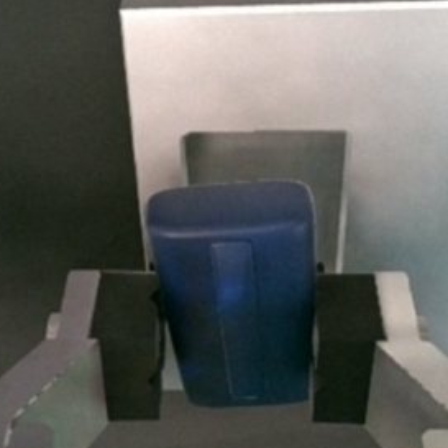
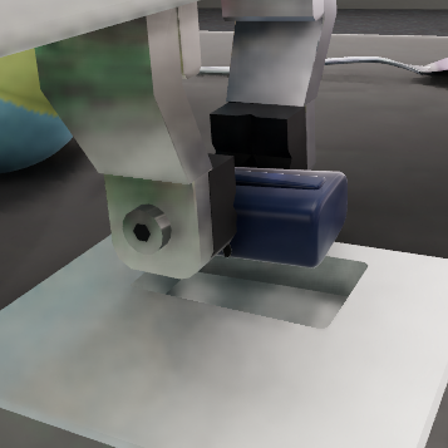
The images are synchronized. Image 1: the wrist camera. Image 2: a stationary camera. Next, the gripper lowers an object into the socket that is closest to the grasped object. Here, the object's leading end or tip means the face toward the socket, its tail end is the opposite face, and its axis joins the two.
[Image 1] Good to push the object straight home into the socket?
No. Turn the object 4 degrees clockwise, as seen from its tail end. Shift the object 0.004 m right and 0.004 m to the near side. Then guide it straight in.

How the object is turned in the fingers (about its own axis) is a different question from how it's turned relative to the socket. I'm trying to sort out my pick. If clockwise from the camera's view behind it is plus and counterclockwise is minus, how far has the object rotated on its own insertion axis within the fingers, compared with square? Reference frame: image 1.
-6°

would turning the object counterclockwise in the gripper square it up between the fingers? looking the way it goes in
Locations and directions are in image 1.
no
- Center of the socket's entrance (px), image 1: (265,233)
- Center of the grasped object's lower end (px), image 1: (238,273)
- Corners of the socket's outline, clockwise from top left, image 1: (178,132), (352,129), (341,321), (191,322)
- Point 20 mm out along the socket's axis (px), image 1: (267,316)
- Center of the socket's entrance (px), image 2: (249,275)
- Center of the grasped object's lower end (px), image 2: (238,237)
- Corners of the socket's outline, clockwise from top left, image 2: (126,287), (191,234), (370,263), (326,330)
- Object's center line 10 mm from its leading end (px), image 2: (236,190)
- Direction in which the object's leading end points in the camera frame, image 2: [0.07, 0.95, 0.29]
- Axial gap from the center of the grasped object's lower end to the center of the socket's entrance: 0.005 m
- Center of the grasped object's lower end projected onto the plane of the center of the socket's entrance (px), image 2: (240,262)
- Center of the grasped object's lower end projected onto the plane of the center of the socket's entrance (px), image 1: (238,252)

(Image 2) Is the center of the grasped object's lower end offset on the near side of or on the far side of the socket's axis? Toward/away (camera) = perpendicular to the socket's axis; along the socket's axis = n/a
Far side

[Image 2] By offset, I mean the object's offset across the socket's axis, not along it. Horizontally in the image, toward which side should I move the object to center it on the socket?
The right.

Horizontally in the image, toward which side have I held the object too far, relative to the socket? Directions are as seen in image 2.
The left.
